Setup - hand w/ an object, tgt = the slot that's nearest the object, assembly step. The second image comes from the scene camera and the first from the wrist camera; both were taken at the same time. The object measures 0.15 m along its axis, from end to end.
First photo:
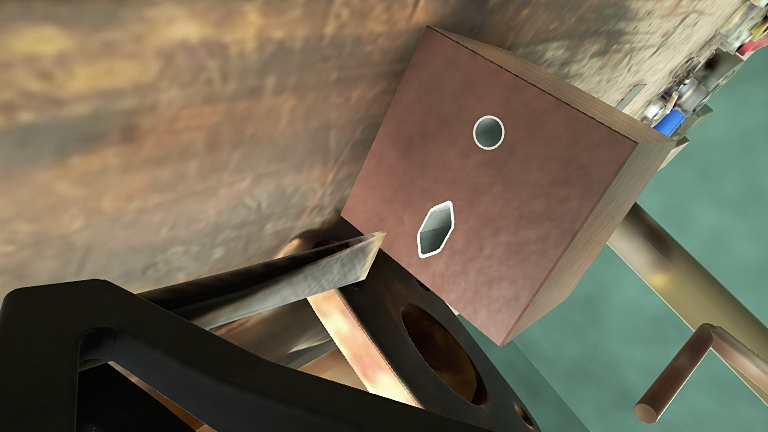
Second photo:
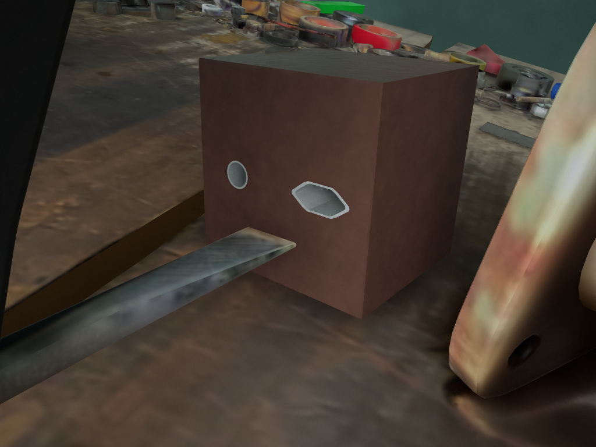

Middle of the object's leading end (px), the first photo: (374, 255)
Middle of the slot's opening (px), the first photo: (435, 230)
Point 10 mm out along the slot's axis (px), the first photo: (418, 234)
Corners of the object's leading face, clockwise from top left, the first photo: (383, 229), (387, 232), (364, 280), (361, 277)
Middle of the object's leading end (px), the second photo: (270, 236)
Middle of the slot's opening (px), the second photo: (319, 199)
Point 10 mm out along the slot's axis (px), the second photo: (298, 208)
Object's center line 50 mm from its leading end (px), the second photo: (96, 322)
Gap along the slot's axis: 26.9 mm
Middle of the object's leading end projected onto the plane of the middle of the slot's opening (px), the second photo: (332, 208)
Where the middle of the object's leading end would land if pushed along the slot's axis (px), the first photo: (424, 240)
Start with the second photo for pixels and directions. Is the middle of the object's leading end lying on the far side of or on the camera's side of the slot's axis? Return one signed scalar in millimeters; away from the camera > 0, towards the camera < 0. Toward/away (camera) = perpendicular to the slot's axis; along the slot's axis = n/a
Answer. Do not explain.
-3.4
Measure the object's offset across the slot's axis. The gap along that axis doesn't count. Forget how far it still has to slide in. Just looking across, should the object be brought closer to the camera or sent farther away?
farther away
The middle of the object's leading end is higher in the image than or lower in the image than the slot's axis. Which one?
Lower
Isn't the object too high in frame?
No
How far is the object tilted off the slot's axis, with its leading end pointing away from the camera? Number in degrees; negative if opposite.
0.2
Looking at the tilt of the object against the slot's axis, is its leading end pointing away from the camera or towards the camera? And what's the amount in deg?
Away, 0.2 deg
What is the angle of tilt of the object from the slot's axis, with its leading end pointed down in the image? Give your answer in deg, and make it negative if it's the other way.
-1.5
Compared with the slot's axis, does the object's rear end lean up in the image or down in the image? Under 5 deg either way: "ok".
ok
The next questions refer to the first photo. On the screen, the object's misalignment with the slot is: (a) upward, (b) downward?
(b) downward
